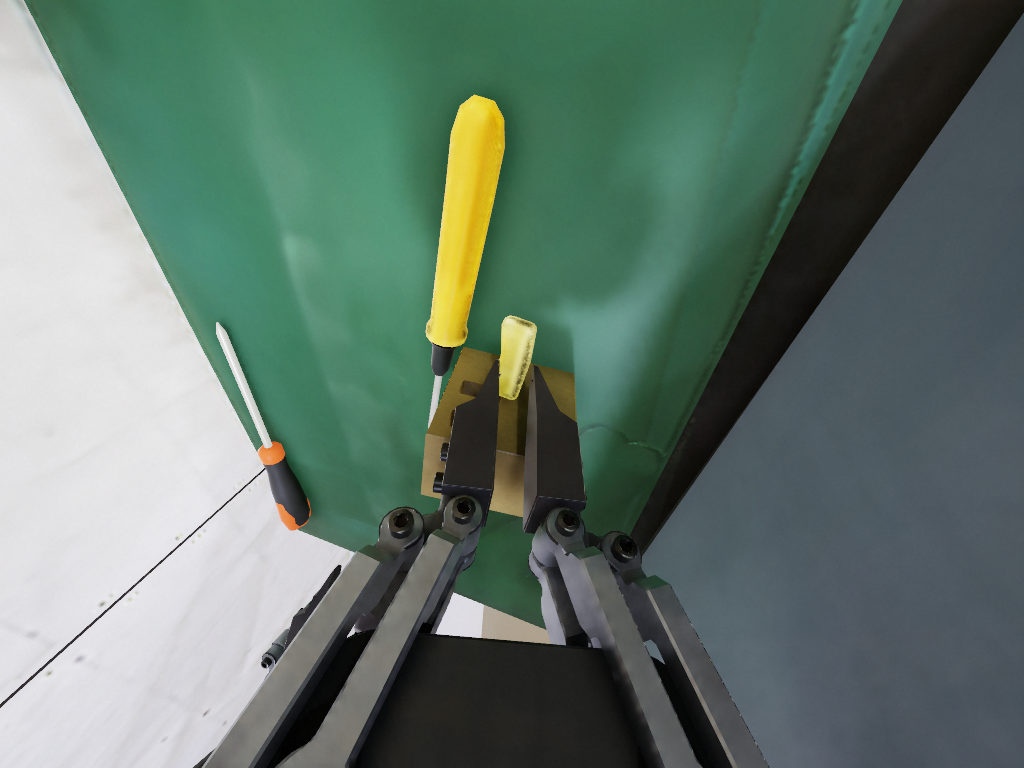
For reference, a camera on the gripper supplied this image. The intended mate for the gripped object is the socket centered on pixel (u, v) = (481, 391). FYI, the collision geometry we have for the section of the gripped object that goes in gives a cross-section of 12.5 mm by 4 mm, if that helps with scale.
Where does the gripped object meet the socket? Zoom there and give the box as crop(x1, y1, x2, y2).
crop(410, 290, 580, 460)
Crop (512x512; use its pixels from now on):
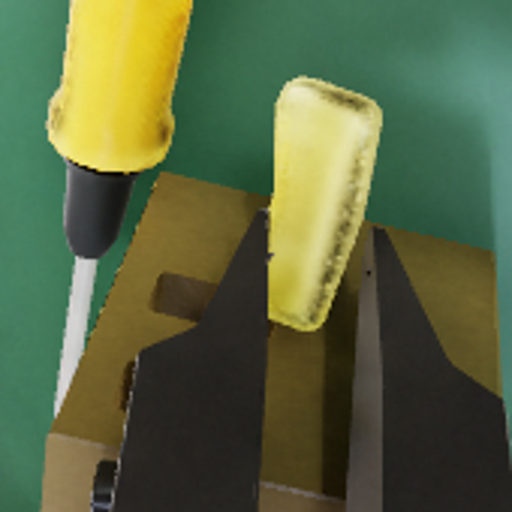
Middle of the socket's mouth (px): (215, 304)
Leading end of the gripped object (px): (283, 317)
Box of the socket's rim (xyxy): [145, 270, 281, 340]
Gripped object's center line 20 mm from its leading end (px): (314, 198)
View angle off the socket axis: 50°
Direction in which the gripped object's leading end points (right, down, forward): [-0.21, 0.76, 0.61]
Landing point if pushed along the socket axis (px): (282, 321)
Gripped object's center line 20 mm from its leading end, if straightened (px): (314, 198)
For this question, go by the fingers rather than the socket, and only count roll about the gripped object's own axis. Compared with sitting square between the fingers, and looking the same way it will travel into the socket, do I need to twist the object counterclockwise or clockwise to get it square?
counterclockwise
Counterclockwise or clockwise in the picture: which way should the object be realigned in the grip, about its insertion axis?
counterclockwise
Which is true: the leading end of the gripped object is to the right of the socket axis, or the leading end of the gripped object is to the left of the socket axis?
Right
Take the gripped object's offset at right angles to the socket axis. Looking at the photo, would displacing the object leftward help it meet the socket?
Yes
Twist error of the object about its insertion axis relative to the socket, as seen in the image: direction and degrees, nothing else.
clockwise 8°
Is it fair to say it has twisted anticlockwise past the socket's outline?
No
